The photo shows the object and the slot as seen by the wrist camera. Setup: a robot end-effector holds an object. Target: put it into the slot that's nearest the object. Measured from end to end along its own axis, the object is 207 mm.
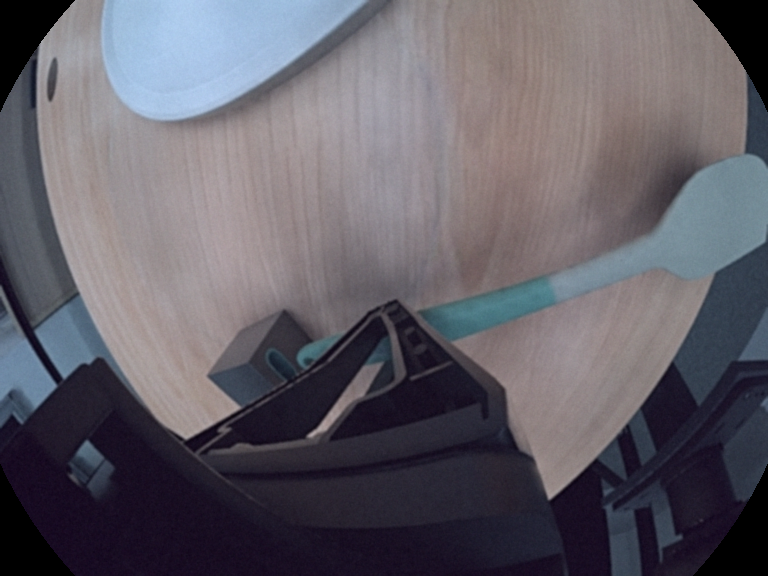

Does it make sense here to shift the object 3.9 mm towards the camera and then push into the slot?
Yes. It's already straight, so go ahead.
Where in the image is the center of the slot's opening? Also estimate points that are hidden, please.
(282, 366)
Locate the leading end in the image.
(301, 362)
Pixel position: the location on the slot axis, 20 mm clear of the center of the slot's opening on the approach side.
(311, 358)
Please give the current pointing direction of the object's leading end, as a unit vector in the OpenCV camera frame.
[-0.83, 0.32, 0.45]
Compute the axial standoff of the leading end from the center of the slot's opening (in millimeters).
9.3
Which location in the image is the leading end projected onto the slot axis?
(295, 363)
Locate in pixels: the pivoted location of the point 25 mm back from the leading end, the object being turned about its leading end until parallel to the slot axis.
(343, 350)
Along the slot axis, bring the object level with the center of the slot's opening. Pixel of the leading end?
(288, 365)
